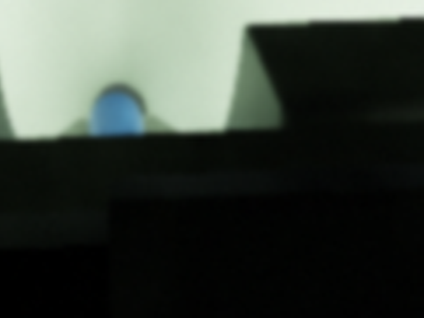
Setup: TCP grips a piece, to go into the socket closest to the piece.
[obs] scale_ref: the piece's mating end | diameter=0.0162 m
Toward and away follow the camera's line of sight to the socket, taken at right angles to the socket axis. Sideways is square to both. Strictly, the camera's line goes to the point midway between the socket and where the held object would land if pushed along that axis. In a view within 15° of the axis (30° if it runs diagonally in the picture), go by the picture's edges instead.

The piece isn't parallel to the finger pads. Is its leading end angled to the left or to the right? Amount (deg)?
0 deg
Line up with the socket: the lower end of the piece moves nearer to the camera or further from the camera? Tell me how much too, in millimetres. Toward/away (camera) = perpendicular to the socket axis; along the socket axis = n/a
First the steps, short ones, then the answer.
Leading end at (115,119), socket at (119,112)
Gap along the axis ≈ 5.0 mm
Pushed straight in, it lands at (117,113)
Its miss has a component of 1.8 px further from the camera
Scale that way ≈ 3.42 px/mm
Offset = 1.8 / 3.42 = 0.5 mm
Answer: Nearer, 0.5 mm
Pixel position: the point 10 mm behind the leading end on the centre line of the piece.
(116,132)
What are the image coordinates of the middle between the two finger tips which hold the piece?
(114,132)
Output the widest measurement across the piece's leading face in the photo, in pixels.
58 px
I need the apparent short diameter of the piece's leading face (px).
53 px
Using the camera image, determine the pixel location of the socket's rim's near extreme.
(129,85)
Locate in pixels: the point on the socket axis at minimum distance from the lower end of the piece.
(117,118)
